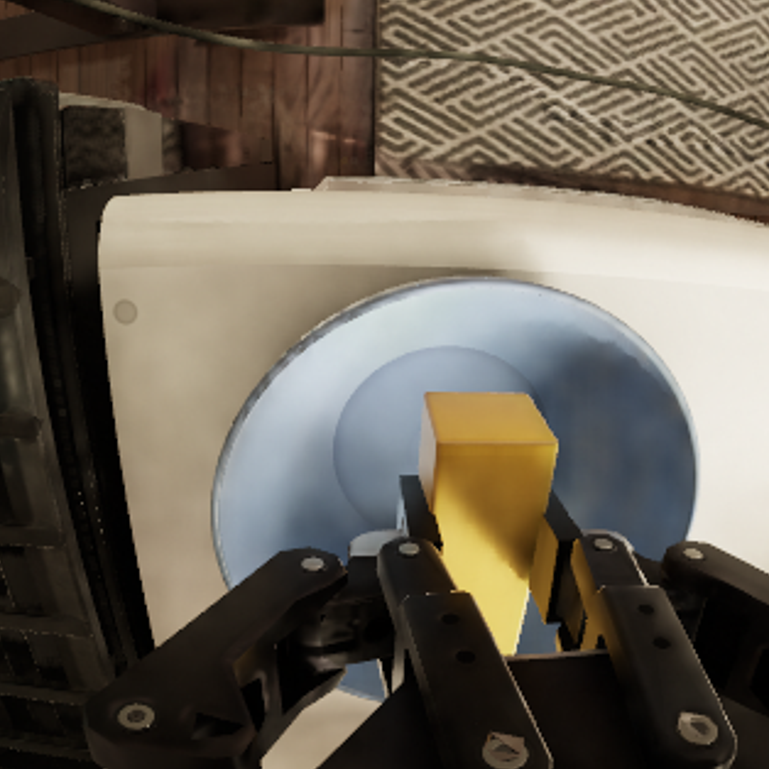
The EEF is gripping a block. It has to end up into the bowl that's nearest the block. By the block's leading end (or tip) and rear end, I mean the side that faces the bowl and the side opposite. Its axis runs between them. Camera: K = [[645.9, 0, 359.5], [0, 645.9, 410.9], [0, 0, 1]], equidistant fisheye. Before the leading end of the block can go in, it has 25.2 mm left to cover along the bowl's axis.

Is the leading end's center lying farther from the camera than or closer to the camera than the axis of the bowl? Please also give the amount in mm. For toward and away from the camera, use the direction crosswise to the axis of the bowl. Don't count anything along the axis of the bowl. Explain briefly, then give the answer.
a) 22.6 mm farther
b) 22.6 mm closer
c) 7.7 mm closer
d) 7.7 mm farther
Leading end at [461, 526], bowl at [469, 537]
Gap along the axis ≈ 25.2 mm
Pushed straight in, it lands at [448, 482]
Its miss has a component of 58.7 px closer to the camera
Scale that way ≈ 2.6 px/mm
Offset = 58.7 / 2.6 = 22.6 mm
Final answer: b

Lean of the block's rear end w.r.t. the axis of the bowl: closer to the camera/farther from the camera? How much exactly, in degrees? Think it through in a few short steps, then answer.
If it were straight, the block would be seen about 34° from end-on
It's seen about 36° from end-on
Its rear end leans 36 - 34 = 2° farther from the camera, so its leading end points closer to the camera
Final answer: Farther, 2°

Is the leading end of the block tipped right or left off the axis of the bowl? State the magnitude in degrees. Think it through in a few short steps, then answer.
Leading end at [461, 526]
20 mm back along its center line: [473, 571]
If it were straight, that would be at [473, 569]
The difference has a component of 0.7 px left
At about 3.96 px/mm, that's 0.7 / 3.96 = 0.2 mm
Its rear end leans asin(0.2 / 20) = 1° that way, so its leading end points right
Final answer: Right, 1°

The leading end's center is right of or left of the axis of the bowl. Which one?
Left

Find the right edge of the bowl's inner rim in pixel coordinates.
[696, 462]

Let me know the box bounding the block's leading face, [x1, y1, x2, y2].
[404, 390, 528, 633]

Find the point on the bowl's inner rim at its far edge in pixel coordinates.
[513, 693]

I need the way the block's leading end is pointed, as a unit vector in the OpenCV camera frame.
[-0.02, -0.42, 0.91]

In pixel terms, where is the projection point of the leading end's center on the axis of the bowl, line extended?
[483, 584]
